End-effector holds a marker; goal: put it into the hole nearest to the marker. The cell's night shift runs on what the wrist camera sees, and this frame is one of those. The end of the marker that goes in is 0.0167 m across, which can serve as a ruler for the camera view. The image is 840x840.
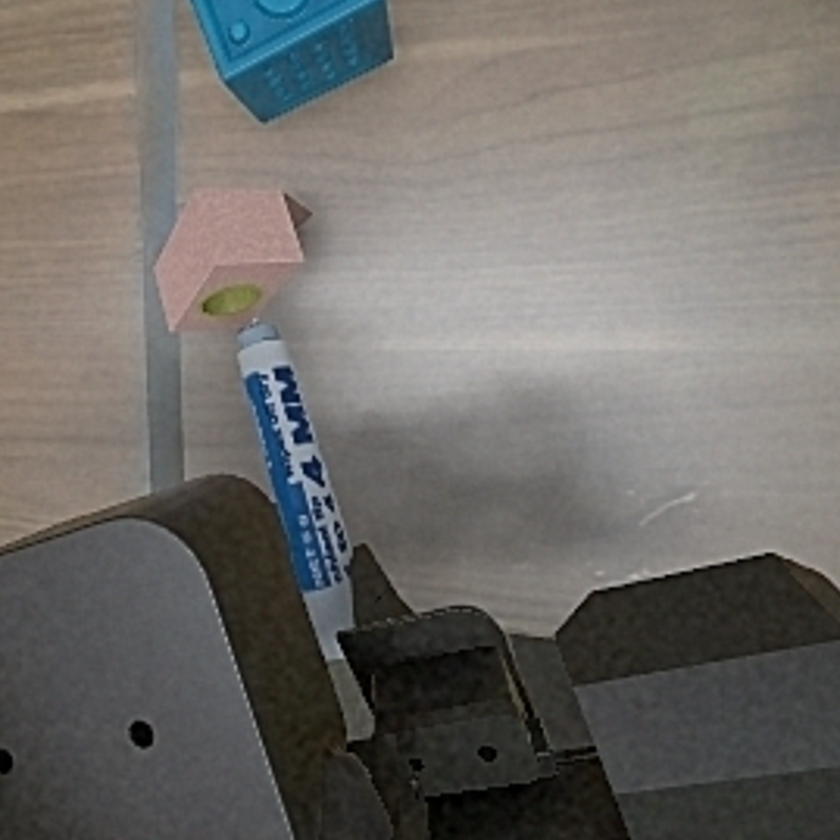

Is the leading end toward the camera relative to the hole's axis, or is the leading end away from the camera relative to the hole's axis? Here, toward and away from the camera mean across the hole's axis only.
Away
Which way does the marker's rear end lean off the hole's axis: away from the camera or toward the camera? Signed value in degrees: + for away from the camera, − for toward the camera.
0
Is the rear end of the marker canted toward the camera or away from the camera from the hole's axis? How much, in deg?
0°
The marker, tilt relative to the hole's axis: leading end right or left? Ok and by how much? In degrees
0°
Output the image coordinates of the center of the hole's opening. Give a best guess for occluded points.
[230, 301]
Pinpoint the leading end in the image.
[254, 323]
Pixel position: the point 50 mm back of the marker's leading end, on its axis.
[297, 469]
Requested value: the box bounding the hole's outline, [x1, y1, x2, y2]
[202, 286, 258, 314]
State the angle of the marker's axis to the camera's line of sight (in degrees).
69°
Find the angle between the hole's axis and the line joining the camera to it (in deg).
66°
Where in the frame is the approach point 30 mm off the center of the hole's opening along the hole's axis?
[255, 389]
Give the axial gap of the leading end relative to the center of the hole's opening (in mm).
4.3 mm
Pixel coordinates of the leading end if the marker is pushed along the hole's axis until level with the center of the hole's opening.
[250, 311]
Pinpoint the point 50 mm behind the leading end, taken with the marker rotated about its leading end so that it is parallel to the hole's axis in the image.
[297, 469]
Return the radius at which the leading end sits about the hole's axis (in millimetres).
13.8 mm
